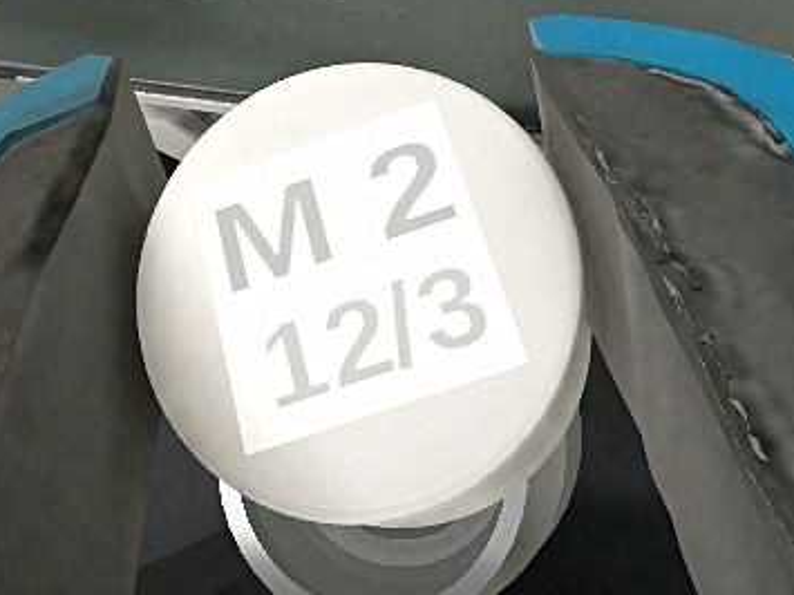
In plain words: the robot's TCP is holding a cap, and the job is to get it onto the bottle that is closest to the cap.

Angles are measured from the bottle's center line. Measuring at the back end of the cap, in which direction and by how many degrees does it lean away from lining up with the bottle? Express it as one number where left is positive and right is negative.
+2.1°
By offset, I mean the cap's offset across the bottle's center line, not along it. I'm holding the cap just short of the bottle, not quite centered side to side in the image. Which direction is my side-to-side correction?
Leftward.
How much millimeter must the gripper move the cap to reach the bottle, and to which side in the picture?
4.3 mm to the left
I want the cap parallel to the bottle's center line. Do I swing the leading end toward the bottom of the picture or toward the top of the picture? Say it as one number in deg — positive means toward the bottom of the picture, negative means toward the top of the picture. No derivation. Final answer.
-6.9
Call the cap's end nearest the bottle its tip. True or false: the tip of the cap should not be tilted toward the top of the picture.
False
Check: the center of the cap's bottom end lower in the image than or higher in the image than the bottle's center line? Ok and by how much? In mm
14.5 mm higher
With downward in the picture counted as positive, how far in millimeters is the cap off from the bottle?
-14.5 mm
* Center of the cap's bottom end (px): (399, 319)
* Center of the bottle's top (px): (367, 455)
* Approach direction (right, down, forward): [0.19, 0.31, 0.93]
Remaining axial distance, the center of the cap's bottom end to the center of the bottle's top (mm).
Unclear from nearly end-on: roughly 0 to 8 mm. A look from the side would settle it.
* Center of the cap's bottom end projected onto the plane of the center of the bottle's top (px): (403, 320)
